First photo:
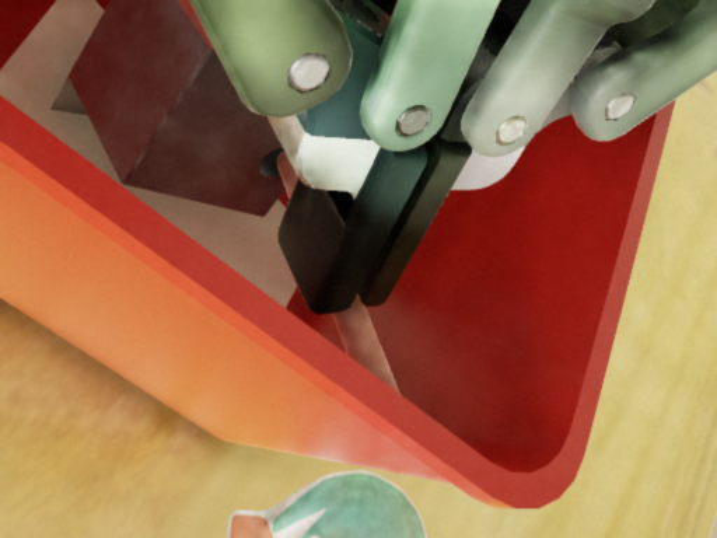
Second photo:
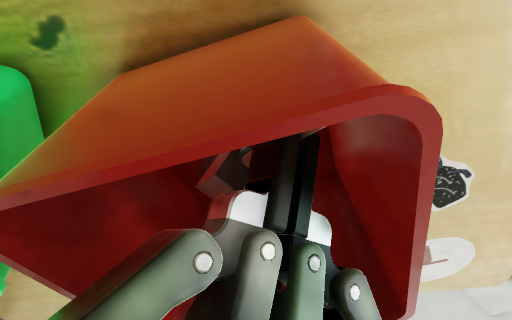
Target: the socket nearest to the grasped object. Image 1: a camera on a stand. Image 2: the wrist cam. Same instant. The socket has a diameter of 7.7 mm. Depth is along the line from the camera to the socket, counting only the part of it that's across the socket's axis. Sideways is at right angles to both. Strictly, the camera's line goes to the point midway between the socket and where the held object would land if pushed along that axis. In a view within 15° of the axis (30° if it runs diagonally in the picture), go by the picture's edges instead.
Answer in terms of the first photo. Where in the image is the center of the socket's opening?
[276, 162]

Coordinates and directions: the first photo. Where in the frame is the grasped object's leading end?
[288, 154]

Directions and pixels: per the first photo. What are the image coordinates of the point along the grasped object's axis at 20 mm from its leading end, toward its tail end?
[317, 230]

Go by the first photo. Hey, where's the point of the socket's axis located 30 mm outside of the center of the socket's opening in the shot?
[345, 263]

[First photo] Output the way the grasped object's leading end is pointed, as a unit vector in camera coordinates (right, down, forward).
[-0.33, -0.81, 0.49]

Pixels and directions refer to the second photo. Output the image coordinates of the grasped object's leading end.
[246, 161]

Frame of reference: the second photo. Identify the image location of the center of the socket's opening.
[246, 155]

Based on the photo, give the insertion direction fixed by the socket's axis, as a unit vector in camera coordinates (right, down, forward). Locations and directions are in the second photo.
[-0.42, 0.23, 0.88]

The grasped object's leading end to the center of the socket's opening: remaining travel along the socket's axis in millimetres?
2 mm

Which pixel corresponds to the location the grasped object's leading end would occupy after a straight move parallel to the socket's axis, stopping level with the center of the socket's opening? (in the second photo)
[244, 162]

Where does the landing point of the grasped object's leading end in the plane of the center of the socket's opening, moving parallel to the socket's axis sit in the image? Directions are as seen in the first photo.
[283, 147]

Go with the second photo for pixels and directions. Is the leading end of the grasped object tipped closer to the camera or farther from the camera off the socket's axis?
Closer

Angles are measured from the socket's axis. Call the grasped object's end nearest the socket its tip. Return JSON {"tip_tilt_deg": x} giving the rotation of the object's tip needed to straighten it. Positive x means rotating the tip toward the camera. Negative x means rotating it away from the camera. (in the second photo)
{"tip_tilt_deg": -11}

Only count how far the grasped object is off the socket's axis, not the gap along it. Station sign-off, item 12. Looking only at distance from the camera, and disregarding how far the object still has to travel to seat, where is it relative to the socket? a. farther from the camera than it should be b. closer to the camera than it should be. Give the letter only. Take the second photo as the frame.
b

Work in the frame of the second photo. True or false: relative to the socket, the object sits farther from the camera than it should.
False

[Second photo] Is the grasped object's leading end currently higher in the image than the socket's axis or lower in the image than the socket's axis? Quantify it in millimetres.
2 mm lower
